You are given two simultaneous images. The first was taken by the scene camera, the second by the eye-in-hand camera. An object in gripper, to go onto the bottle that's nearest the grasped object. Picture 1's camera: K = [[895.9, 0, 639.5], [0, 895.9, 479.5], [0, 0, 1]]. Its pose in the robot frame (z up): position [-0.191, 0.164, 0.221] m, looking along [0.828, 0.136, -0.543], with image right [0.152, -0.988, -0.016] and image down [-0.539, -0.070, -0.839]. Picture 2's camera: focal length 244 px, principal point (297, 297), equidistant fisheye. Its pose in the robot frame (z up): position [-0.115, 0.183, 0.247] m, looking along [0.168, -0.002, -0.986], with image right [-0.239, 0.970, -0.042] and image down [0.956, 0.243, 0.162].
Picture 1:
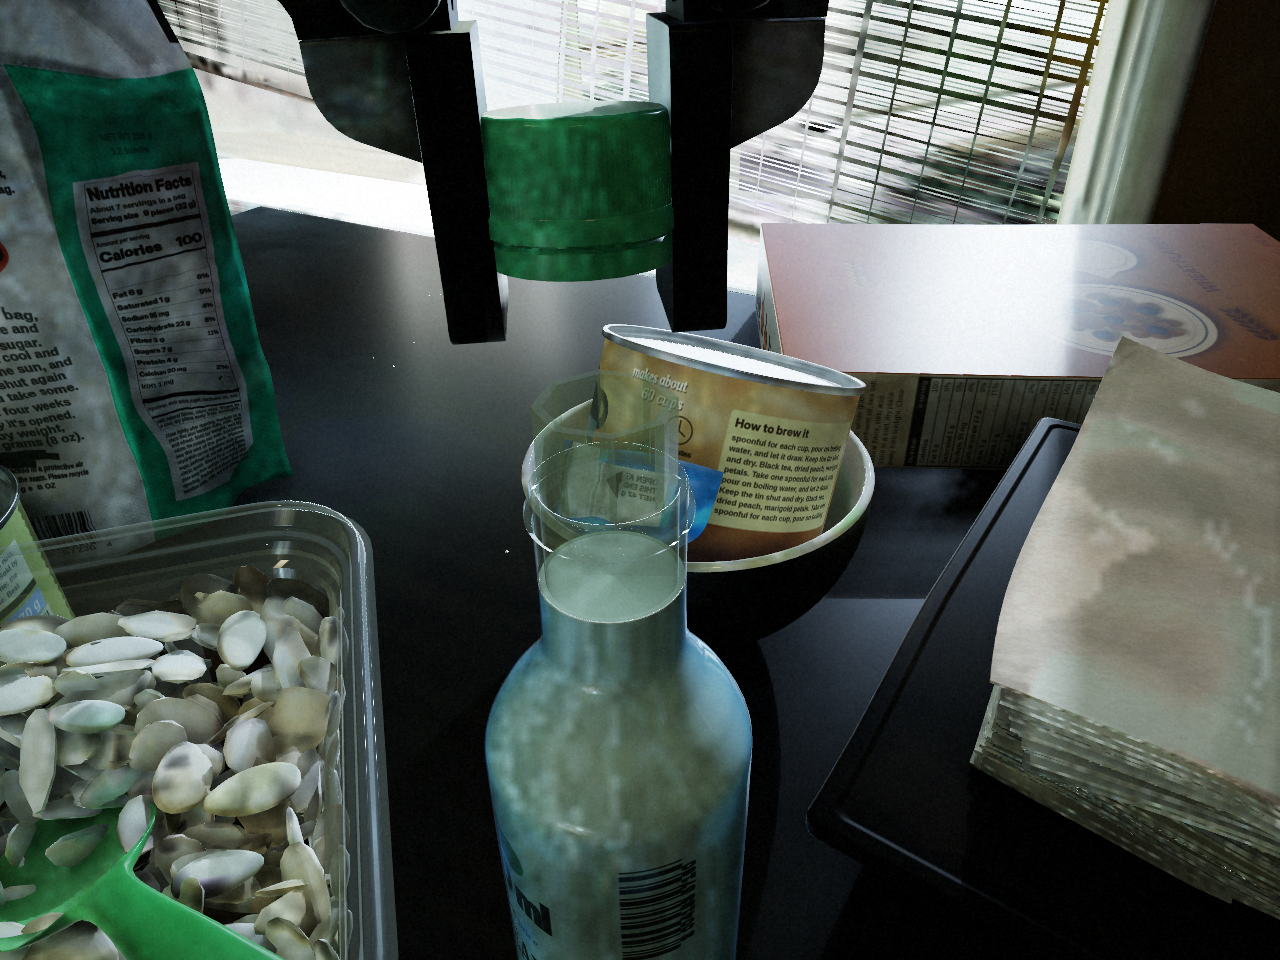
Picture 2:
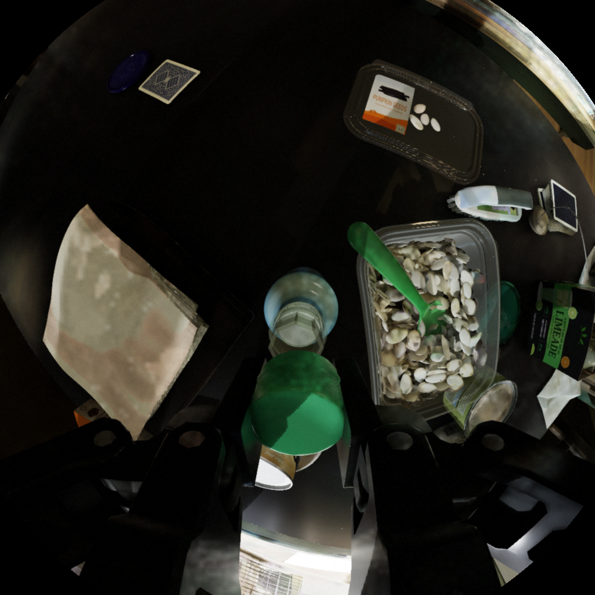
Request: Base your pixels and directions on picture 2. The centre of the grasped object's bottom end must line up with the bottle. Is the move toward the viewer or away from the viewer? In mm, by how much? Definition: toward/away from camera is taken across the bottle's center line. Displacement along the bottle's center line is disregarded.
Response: 5.1 mm toward
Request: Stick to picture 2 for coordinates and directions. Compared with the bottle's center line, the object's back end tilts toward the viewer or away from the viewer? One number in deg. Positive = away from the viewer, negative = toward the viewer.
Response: 5.6
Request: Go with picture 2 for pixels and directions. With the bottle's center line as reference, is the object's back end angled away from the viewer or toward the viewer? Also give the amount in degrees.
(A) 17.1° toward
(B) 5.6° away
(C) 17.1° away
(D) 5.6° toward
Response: B
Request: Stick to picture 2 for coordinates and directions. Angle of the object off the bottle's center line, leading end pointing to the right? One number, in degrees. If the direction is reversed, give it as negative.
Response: -1.3
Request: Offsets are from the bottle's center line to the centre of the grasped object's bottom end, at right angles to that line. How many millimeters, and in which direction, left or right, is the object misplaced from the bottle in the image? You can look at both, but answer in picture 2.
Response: 2.4 mm, right
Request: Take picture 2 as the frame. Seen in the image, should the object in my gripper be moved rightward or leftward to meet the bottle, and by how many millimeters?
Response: Leftward, 2.4 mm
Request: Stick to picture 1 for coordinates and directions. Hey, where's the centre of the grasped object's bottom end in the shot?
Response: (583, 257)
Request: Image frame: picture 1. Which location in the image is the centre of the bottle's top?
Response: (604, 401)
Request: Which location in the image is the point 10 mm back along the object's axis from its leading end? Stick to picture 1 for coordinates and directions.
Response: (577, 179)
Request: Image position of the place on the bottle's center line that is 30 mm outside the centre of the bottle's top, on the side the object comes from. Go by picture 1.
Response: (595, 184)
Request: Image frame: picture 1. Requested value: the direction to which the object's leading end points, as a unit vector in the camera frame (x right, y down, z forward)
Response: [0.04, 0.89, 0.46]
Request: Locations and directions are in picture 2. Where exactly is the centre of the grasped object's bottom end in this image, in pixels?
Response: (299, 385)
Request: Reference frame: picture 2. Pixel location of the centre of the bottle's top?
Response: (295, 347)
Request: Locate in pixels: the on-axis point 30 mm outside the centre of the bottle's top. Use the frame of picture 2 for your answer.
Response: (290, 388)
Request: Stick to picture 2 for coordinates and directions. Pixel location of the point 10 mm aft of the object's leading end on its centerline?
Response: (298, 406)
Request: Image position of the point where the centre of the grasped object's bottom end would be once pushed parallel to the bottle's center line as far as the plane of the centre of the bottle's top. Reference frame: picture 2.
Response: (300, 360)
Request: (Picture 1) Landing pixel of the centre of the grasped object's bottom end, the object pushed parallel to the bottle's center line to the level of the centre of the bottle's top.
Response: (589, 385)
